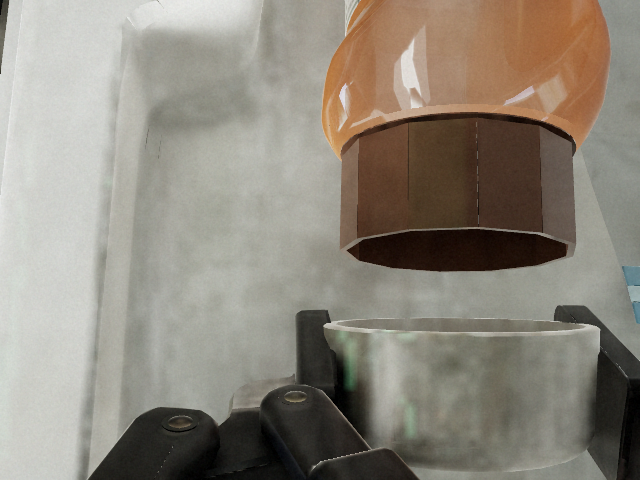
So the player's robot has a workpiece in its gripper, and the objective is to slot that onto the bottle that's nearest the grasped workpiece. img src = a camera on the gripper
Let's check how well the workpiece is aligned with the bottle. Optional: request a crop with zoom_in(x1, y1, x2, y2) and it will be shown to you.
zoom_in(260, 100, 640, 480)
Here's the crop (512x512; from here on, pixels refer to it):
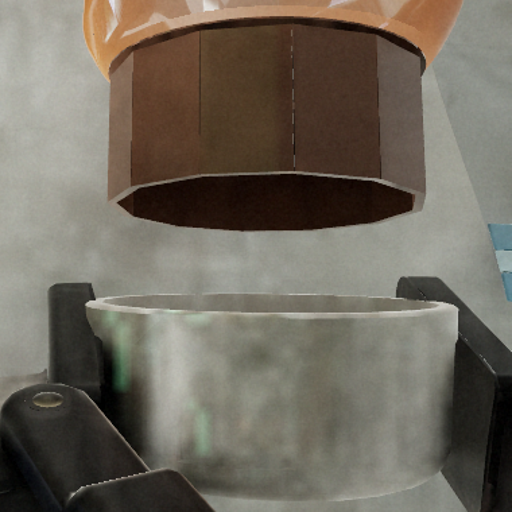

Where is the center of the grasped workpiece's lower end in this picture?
[265, 301]

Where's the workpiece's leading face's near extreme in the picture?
[265, 314]

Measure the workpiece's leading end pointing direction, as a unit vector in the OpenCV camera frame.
[0.00, -1.00, 0.06]

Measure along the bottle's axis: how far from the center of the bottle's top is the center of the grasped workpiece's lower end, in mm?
14.4 mm

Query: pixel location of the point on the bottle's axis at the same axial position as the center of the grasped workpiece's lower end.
[263, 301]

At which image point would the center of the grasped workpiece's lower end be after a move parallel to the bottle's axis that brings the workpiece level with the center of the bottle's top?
[264, 207]

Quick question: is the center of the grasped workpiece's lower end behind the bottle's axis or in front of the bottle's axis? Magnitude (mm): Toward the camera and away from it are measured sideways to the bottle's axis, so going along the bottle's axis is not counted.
Behind, 0.2 mm

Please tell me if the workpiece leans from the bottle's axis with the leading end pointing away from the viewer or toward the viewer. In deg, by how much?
Toward, 9°

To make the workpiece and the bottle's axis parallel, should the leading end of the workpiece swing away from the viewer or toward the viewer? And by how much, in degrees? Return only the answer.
Away, 9°

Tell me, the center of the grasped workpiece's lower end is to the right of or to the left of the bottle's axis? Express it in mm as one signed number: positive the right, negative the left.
0.3

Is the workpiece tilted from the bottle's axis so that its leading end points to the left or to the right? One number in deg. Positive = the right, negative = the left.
0
